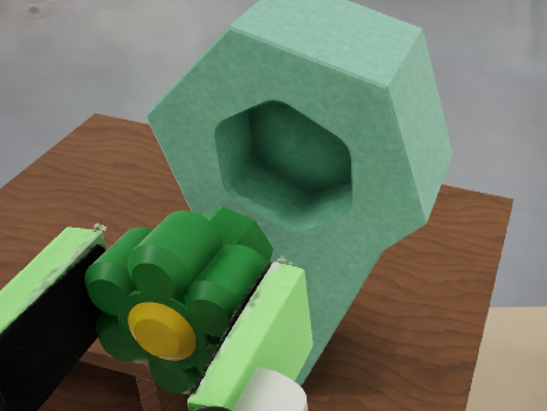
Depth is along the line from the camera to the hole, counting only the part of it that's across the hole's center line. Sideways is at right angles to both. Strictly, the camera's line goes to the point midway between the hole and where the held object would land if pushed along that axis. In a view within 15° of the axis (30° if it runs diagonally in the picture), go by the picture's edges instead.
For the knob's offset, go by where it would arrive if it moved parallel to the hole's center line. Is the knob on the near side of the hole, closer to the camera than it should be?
No
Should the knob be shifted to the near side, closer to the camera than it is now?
Yes
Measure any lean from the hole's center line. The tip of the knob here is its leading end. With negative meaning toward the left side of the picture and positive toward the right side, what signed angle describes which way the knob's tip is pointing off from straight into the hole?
+3°
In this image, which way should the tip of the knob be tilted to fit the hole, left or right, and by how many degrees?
Left, 3 degrees
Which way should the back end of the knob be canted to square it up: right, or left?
It should be canted right.
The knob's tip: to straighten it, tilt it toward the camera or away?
Toward, by 4°.
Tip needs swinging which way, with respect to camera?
Toward the camera.
